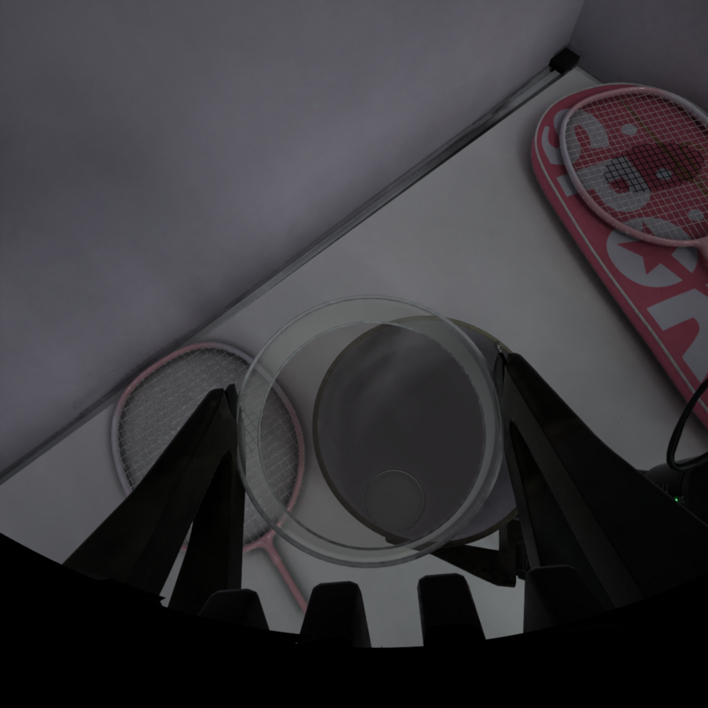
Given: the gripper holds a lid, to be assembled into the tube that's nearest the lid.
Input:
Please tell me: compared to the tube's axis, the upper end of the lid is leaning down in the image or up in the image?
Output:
down

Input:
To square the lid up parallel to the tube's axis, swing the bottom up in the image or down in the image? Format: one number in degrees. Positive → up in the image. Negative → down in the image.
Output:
-2

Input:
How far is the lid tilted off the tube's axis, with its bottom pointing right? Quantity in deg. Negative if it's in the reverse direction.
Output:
+3

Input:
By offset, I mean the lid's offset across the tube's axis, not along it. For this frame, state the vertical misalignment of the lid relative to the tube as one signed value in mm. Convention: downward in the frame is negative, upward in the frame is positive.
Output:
-2.4 mm

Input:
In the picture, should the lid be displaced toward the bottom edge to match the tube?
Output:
No

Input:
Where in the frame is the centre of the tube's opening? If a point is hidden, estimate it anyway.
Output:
[428, 421]

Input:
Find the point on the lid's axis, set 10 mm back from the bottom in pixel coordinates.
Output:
[365, 421]

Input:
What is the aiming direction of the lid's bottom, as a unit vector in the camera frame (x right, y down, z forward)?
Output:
[0.11, 0.31, 0.95]

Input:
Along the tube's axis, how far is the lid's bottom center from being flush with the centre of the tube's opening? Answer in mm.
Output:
Unclear from nearly end-on: roughly 0 to 10 mm. A side view would settle it.

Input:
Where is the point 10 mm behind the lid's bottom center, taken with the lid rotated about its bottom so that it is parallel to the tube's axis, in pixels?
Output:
[367, 419]

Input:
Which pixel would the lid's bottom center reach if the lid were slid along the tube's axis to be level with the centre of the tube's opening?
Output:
[369, 430]
